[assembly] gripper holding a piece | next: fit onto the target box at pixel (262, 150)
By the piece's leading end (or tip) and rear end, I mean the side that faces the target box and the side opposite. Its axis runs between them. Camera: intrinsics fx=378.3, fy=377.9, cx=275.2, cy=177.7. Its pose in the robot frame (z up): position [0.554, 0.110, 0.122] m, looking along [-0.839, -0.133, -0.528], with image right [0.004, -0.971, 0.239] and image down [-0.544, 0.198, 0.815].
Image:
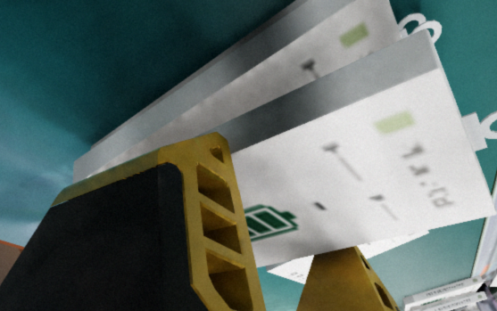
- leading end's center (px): (274, 187)
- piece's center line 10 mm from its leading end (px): (274, 211)
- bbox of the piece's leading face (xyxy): [74, 25, 486, 254]
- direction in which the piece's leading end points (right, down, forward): [0.01, -0.85, 0.53]
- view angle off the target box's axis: 54 degrees
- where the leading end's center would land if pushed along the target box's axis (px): (261, 140)
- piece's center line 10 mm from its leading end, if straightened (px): (281, 210)
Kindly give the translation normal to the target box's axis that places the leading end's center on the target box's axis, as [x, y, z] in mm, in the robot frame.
[-6.8, -0.2, 0.0]
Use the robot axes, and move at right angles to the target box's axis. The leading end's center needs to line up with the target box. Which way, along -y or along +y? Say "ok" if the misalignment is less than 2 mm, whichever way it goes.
ok
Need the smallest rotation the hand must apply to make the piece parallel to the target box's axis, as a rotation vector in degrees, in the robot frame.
[14, 1, 0]
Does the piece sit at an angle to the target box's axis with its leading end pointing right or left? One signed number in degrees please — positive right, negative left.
14
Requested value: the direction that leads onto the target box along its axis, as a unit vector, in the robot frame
[0.00, 0.00, -1.00]
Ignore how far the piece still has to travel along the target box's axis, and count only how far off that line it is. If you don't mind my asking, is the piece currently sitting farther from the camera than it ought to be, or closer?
closer
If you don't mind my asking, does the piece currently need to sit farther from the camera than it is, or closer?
farther
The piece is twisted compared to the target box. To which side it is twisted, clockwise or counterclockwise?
Counterclockwise
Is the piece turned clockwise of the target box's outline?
No.
